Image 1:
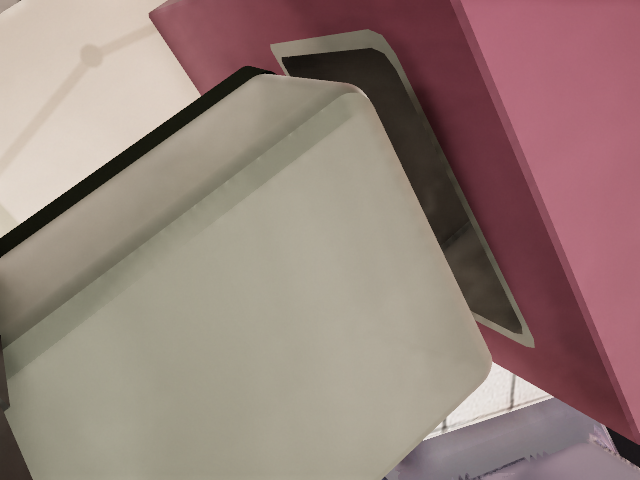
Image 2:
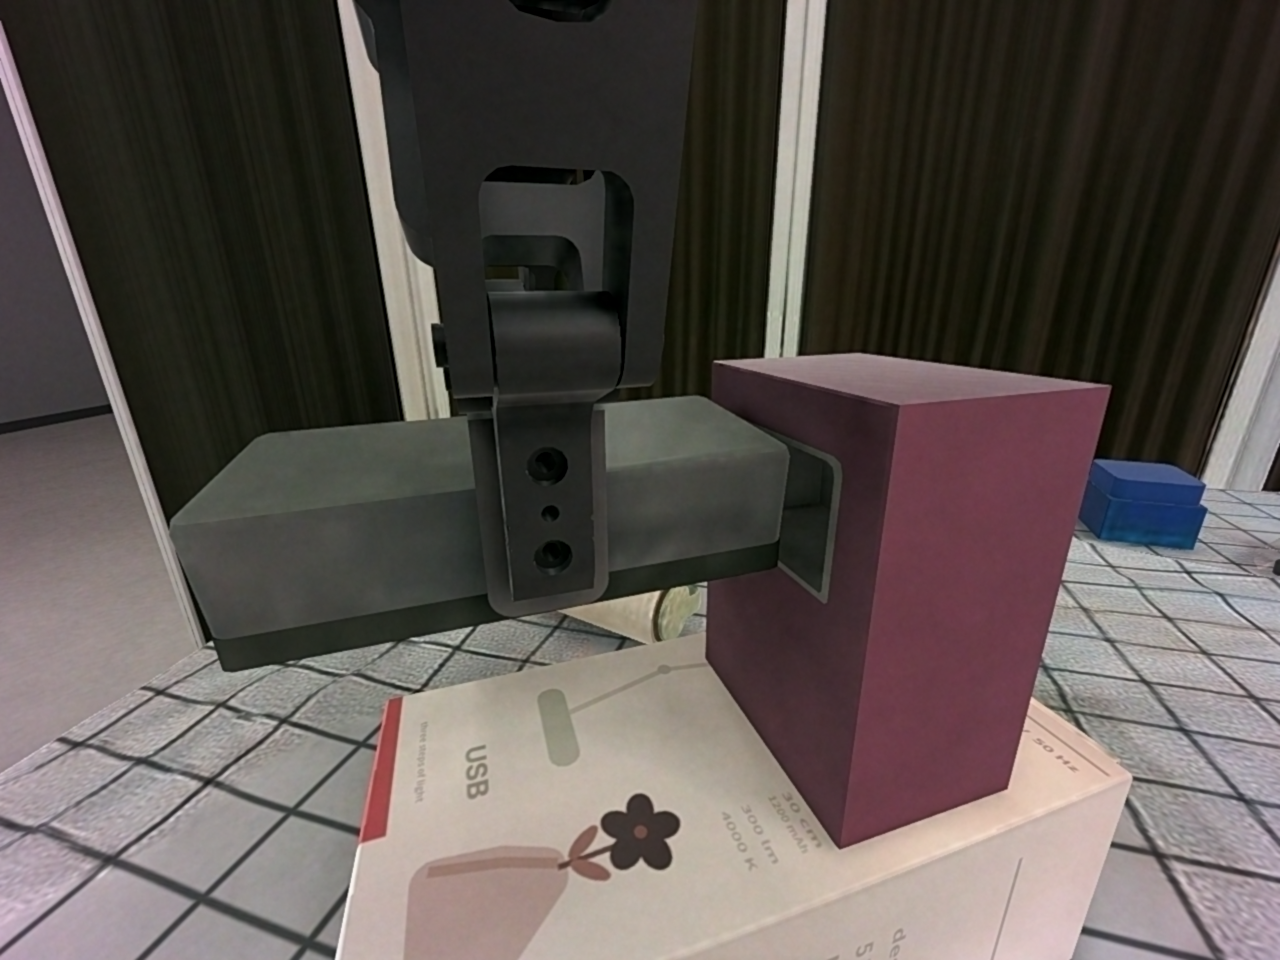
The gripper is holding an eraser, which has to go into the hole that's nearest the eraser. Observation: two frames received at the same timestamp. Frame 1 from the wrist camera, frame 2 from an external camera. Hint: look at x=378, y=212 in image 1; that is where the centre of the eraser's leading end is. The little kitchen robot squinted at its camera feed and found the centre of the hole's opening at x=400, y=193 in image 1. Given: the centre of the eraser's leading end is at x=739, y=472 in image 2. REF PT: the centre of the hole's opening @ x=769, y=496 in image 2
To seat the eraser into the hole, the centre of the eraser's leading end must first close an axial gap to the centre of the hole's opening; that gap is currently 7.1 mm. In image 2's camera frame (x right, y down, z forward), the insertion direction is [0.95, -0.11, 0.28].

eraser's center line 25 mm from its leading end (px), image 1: x=238, y=327
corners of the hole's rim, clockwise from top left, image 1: x=277, y=54, x=385, y=47, x=528, y=339, x=409, y=281
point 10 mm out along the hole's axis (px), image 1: x=352, y=234
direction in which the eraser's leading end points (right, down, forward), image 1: [0.76, -0.62, 0.22]
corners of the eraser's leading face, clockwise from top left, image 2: x=704, y=394, x=796, y=447, x=782, y=568, x=700, y=489
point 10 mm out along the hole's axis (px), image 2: x=734, y=500
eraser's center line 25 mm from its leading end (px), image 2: x=646, y=484
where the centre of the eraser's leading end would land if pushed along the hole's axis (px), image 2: x=763, y=469
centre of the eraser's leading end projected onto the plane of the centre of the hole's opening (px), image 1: x=414, y=182
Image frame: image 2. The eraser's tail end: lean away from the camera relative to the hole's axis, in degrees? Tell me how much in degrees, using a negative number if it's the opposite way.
0.5
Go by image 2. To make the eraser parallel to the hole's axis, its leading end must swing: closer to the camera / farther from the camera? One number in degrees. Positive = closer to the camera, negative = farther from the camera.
-0.5
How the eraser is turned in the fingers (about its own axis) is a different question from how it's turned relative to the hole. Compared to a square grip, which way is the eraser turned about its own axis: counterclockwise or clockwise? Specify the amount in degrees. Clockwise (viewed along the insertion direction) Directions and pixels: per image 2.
1.9° clockwise
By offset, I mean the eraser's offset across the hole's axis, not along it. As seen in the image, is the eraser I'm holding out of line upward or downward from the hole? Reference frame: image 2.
upward
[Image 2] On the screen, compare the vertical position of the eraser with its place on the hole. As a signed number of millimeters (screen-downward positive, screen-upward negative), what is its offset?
-7 mm
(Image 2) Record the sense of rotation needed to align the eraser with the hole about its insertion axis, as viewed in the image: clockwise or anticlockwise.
anticlockwise
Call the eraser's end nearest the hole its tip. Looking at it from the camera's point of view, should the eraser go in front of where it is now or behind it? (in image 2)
front
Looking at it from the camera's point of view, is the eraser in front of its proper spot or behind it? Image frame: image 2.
behind
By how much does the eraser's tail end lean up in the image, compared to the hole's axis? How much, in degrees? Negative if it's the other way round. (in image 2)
-0.7
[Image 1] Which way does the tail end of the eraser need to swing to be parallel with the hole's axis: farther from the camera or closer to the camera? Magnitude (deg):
0.6° closer
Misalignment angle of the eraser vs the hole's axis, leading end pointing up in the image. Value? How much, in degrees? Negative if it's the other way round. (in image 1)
-0.6
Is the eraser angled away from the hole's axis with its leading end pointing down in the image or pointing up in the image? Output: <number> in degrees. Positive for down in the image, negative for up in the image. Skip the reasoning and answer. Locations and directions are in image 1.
0.6
